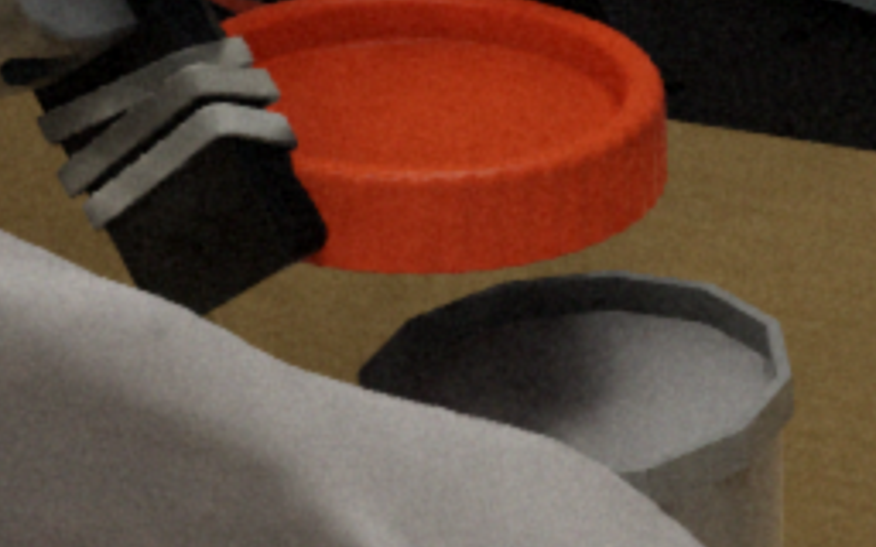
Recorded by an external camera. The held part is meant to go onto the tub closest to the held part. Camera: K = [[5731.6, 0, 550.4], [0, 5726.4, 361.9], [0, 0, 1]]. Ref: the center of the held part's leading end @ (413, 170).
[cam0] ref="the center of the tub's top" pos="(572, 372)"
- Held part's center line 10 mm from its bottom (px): (414, 79)
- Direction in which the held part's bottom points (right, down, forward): [-0.02, 0.90, 0.43]
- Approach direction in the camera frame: [0.09, 0.88, 0.47]
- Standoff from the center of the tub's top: 23.4 mm
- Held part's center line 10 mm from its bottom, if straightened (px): (403, 81)
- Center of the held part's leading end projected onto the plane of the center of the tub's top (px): (437, 371)

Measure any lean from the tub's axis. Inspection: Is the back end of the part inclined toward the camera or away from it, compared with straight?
The back end is inclined 2° away from the camera.

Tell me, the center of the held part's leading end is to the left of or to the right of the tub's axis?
Left

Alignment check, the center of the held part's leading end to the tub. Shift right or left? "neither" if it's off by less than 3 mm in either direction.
Right

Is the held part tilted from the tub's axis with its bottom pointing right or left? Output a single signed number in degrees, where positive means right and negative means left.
-6

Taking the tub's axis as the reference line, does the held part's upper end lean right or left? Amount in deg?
Right, 6 degrees

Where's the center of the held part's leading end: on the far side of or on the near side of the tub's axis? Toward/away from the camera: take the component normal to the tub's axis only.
Far side
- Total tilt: 7 degrees
